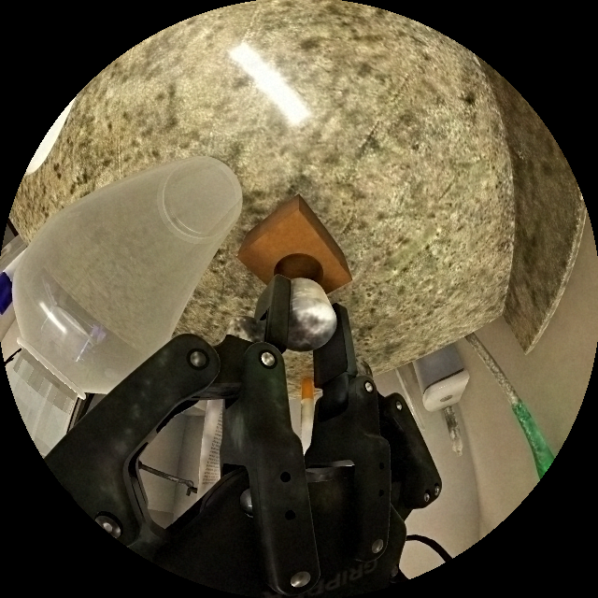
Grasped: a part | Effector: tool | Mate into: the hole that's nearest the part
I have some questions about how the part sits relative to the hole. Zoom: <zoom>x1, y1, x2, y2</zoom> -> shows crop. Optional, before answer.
<zoom>210, 190, 380, 360</zoom>
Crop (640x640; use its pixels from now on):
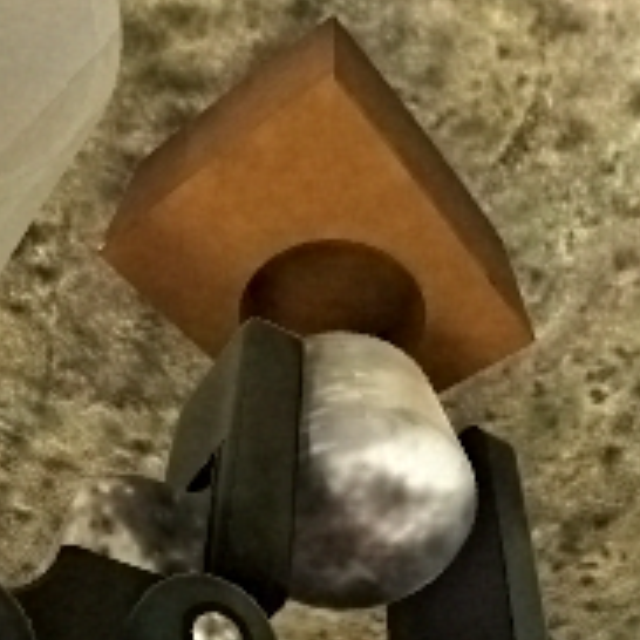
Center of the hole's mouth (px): [332, 320]
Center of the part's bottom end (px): [333, 428]
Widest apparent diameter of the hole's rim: 187 px
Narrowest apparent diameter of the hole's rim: 150 px
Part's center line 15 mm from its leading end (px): [350, 493]
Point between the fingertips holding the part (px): [345, 428]
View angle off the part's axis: 33°
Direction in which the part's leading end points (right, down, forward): [-0.14, -0.50, 0.85]
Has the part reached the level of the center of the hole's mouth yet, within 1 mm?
No
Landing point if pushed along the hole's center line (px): [333, 301]
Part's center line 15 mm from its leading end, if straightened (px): [333, 514]
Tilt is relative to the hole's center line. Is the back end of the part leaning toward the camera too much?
Yes
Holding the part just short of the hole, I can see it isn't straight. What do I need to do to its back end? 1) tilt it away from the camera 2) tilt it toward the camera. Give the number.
1
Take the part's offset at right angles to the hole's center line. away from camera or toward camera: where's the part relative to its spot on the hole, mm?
toward camera, 3.9 mm
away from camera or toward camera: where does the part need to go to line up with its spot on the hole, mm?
away from camera, 3.9 mm
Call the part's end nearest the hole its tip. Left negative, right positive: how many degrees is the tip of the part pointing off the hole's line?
-8°
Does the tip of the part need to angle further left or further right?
Further right
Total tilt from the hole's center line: 15°
